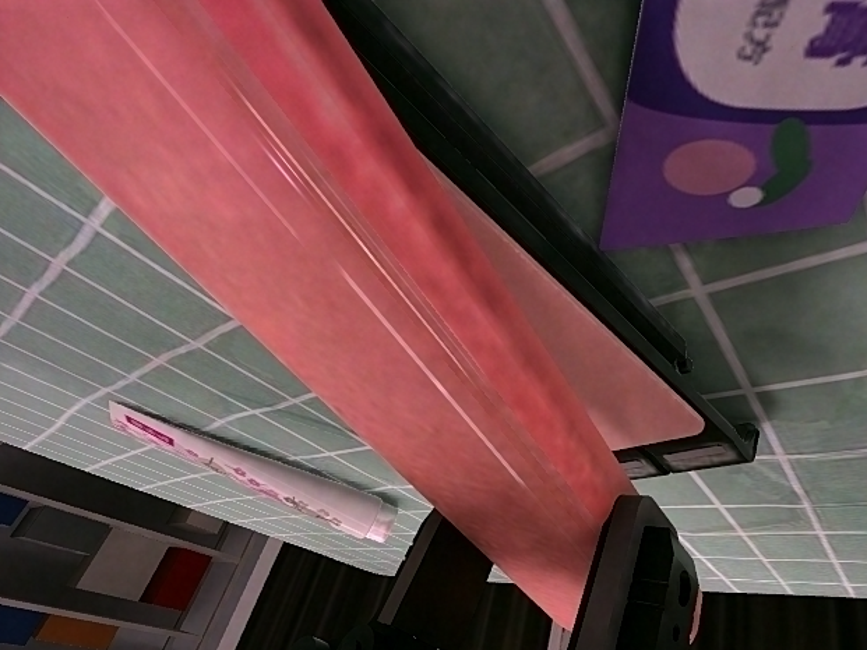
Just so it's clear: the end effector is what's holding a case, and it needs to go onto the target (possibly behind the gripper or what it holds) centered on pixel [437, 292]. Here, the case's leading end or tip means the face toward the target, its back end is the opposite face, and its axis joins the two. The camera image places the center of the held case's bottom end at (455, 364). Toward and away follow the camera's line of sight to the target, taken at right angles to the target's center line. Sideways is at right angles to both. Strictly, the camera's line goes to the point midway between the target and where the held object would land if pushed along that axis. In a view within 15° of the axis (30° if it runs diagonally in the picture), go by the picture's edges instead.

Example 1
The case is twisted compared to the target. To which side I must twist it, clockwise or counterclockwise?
Counterclockwise
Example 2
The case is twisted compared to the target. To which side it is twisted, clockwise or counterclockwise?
Clockwise
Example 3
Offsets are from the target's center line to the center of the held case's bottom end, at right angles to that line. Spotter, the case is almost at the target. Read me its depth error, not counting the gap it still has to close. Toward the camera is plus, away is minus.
+11.0 mm
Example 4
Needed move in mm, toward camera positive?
-11.0 mm
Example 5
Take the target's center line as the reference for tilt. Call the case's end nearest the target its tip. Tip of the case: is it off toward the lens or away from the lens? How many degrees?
Away from the lens, 3°
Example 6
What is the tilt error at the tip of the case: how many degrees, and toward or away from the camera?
3° away from the camera
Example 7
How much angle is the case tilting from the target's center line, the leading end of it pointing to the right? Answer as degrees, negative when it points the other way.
+13
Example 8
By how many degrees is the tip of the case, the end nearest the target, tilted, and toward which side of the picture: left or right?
13° to the right
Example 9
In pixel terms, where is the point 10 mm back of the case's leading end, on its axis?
(430, 400)
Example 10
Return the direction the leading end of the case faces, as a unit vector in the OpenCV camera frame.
[0.37, -0.73, 0.58]
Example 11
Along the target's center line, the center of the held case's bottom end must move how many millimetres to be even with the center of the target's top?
23.8 mm
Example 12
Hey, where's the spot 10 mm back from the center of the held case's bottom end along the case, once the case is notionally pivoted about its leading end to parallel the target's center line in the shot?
(441, 406)
